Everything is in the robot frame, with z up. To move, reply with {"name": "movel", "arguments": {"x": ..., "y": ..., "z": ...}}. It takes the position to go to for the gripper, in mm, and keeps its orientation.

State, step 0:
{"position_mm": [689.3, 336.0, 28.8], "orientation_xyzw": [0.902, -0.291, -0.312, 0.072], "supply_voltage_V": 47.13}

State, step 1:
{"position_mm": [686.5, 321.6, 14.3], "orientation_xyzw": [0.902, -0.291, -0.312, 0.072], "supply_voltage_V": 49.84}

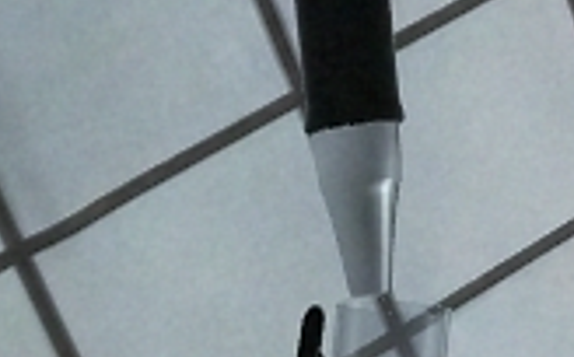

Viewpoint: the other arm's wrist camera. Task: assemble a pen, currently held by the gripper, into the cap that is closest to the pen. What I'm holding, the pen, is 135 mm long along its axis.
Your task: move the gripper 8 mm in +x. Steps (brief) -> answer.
Now at [686.5, 321.6, 14.3]
Move by [8.0, 0.0, 0.0]
x: 686.5 + 8.0 = 694.5
y: 321.6 + 0.0 = 321.6
z: 14.3 + 0.0 = 14.3
So: {"name": "movel", "arguments": {"x": 694.5, "y": 321.6, "z": 14.3}}
